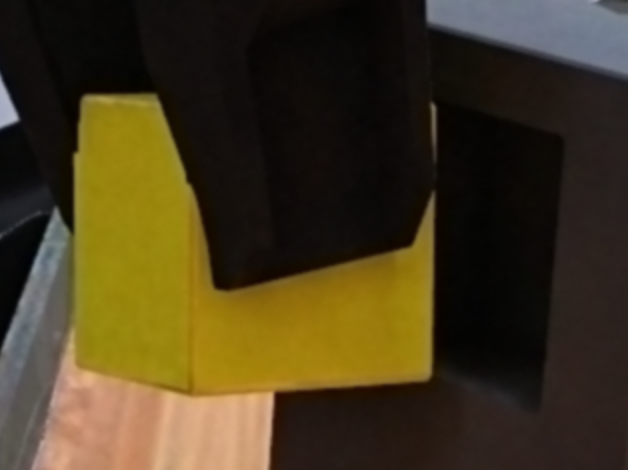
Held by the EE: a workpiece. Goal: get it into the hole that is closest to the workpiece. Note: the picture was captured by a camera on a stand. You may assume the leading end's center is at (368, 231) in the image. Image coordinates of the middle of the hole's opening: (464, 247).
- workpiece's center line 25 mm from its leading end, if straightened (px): (182, 251)
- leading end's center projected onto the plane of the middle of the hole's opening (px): (410, 227)
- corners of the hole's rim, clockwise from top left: (391, 85), (564, 136), (540, 417), (370, 351)
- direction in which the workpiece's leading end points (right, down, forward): [0.85, -0.02, 0.52]

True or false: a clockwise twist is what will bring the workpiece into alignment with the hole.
True
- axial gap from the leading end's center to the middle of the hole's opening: 6 mm

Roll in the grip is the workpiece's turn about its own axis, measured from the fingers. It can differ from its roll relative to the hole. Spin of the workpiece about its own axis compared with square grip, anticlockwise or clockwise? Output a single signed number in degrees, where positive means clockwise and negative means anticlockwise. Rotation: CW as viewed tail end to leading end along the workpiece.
1
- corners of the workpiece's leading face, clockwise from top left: (305, 90), (438, 101), (435, 382), (303, 353)

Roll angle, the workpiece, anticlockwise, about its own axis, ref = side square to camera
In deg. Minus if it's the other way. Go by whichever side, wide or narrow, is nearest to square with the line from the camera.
-6

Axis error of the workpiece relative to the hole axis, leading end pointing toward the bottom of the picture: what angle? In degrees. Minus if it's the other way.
3

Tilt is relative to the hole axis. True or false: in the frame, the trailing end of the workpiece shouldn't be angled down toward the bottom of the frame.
False
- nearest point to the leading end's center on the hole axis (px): (421, 252)

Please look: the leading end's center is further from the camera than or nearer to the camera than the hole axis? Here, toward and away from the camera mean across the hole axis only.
further

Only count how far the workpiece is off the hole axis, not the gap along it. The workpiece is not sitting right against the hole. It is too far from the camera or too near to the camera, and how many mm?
Too far from the camera, by 9 mm.
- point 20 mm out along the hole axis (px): (318, 264)

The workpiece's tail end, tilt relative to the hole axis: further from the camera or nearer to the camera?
further
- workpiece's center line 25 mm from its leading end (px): (164, 240)
